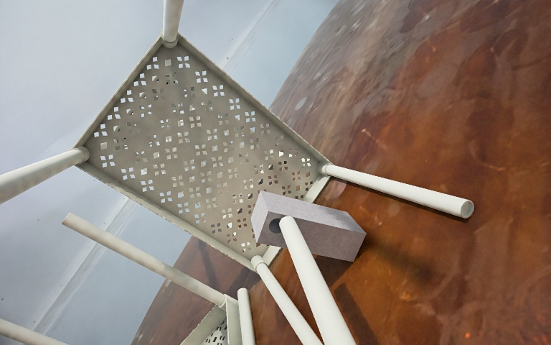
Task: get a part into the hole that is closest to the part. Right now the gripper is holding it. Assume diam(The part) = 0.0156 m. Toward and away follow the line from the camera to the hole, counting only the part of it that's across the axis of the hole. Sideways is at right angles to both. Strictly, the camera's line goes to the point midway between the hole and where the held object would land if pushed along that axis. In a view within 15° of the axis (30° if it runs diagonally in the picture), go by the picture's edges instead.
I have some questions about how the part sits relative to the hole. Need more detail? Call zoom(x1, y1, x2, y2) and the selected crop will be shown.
zoom(240, 170, 340, 270)
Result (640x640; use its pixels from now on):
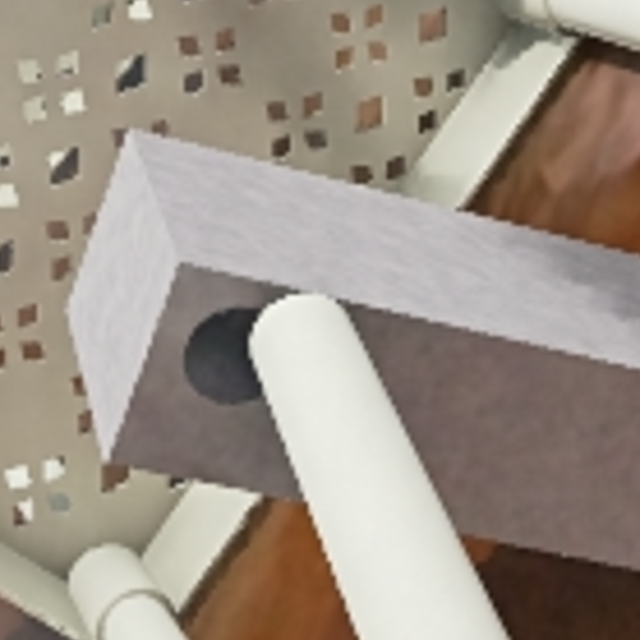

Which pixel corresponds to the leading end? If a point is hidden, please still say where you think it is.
(301, 340)

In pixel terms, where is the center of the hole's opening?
(237, 355)

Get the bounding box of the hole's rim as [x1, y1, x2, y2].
[183, 306, 290, 404]

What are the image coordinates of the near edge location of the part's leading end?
(283, 297)

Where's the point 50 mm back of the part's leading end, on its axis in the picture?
(383, 526)

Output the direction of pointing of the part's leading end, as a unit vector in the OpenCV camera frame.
[-0.17, -0.32, 0.93]

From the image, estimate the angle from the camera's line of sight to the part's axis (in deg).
30 degrees

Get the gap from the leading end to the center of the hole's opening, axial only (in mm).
6.7 mm

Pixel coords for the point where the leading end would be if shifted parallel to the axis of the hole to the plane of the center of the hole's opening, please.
(291, 318)

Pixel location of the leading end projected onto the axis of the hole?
(245, 377)

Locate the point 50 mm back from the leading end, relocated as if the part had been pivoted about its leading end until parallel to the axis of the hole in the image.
(389, 529)

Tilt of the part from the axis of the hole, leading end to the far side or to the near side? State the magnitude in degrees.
far side, 1 degree

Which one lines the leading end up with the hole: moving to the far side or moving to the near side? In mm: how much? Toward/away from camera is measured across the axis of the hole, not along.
far side, 2.1 mm
